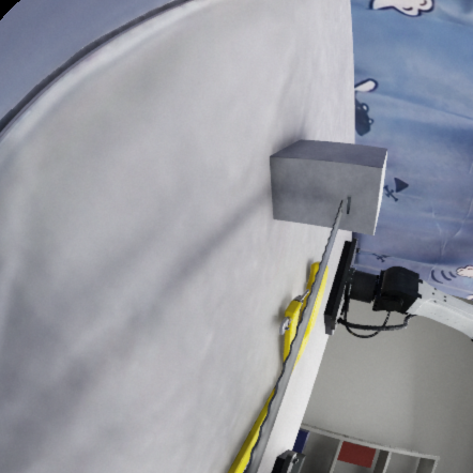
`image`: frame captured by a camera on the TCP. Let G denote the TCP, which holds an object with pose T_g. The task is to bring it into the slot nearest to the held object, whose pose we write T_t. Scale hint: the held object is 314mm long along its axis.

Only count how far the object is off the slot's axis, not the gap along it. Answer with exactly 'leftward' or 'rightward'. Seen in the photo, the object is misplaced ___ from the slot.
leftward
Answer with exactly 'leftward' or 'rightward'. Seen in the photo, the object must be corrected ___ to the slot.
rightward
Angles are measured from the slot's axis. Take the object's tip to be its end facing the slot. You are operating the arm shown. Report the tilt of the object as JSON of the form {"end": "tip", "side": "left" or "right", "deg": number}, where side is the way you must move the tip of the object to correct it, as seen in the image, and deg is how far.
{"end": "tip", "side": "right", "deg": 4}
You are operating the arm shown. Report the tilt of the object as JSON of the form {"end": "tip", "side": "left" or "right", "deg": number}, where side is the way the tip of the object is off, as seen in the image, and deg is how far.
{"end": "tip", "side": "left", "deg": 4}
